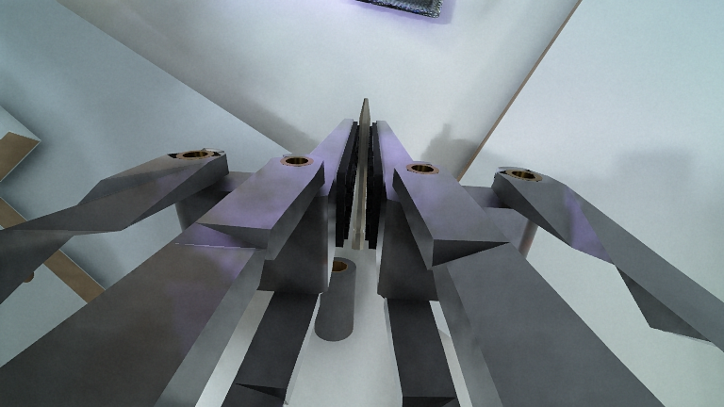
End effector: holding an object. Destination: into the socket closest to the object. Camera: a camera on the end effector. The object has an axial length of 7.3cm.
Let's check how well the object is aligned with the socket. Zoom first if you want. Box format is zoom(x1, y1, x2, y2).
zoom(300, 190, 420, 310)
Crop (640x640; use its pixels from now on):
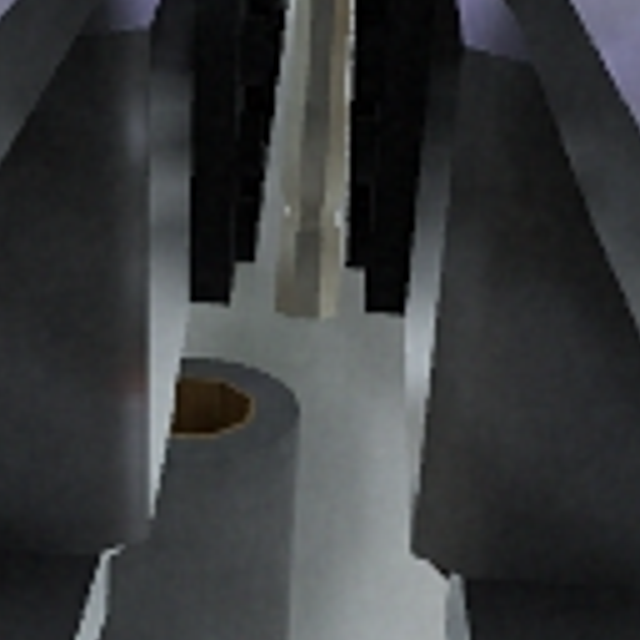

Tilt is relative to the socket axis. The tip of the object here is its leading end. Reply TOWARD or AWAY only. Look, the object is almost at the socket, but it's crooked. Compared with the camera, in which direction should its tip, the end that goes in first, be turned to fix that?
AWAY

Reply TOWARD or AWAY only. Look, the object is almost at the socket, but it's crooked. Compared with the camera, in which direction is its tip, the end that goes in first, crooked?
TOWARD

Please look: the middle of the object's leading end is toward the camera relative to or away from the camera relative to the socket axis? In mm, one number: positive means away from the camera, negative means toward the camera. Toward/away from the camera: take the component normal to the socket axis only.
-2.3
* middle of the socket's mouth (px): (191, 405)
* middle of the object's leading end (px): (306, 308)
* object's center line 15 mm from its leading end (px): (314, 157)
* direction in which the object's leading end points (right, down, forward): [-0.06, 0.98, 0.18]
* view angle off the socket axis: 62.2 degrees
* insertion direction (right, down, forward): [-0.05, 0.97, 0.26]
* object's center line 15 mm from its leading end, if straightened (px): (313, 160)
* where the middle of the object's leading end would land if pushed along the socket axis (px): (300, 420)
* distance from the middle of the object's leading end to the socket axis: 11.0 mm
